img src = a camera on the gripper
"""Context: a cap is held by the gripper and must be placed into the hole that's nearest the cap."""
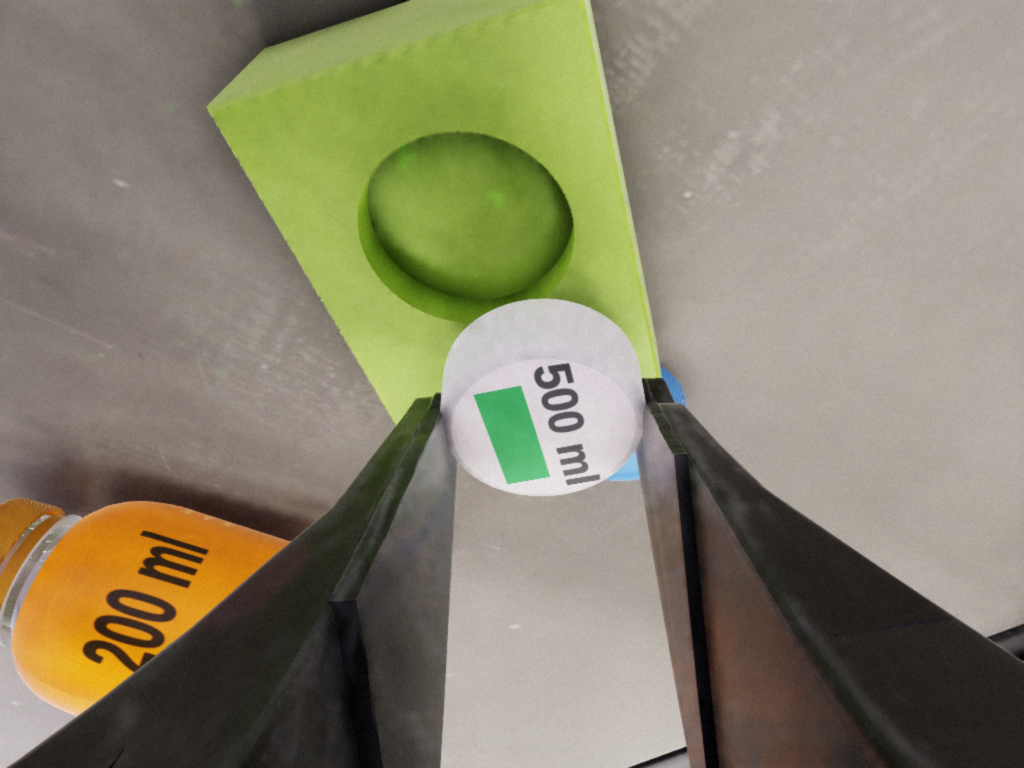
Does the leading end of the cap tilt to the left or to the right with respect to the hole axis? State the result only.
Left
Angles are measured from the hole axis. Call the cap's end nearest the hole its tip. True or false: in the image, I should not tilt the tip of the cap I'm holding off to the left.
True
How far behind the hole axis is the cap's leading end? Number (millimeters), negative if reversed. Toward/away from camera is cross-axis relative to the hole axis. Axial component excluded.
17.2
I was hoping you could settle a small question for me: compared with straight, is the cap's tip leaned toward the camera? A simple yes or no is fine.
No
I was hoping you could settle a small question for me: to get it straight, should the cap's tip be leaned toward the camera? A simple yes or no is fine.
Yes
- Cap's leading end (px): (541, 381)
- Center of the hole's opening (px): (465, 237)
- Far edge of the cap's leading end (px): (529, 451)
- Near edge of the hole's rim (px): (471, 132)
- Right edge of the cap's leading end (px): (637, 389)
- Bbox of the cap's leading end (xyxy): [443, 298, 639, 451]
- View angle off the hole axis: 32.0 deg
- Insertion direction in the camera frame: [0.06, -0.69, 0.72]
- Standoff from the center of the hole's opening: 14.0 mm
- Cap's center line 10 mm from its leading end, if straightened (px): (539, 425)
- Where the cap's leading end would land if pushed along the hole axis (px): (543, 329)
